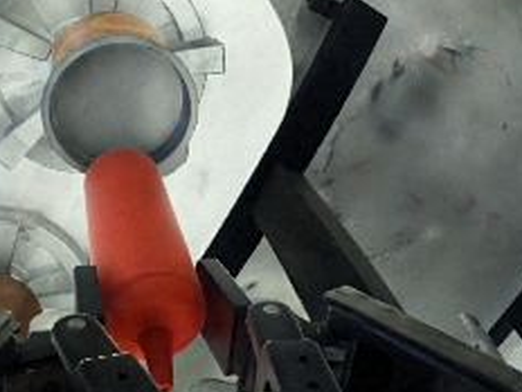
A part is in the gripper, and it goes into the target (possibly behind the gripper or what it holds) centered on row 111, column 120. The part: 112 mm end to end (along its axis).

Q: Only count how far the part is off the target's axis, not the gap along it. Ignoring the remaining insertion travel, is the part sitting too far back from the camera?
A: Yes.
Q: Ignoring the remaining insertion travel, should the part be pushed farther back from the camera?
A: No.
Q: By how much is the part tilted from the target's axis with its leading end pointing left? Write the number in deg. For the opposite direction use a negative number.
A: 0
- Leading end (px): [122, 183]
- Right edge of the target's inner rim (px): [189, 95]
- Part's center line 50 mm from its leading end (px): [137, 251]
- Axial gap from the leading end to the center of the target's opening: 4 mm
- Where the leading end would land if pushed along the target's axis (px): [121, 179]
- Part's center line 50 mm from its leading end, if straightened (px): [136, 251]
